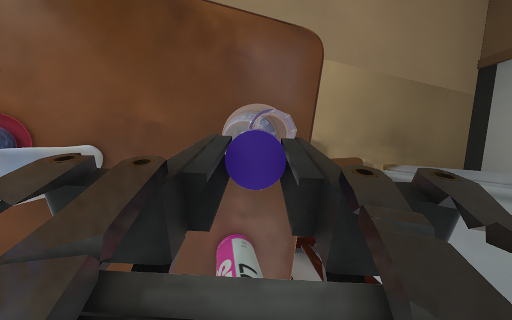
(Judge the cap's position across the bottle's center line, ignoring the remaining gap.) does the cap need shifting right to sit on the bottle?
yes
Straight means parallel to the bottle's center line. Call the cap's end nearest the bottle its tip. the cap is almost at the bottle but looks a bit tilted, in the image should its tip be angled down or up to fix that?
its tip should be angled down.
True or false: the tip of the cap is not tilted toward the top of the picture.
False
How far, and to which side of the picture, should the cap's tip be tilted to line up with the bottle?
12° to the left
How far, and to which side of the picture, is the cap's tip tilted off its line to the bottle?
12° to the right
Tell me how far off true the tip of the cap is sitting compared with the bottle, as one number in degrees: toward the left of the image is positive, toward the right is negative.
-12°
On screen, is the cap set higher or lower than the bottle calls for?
lower
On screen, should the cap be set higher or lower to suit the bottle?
higher
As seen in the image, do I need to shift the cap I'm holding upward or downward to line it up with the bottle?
upward
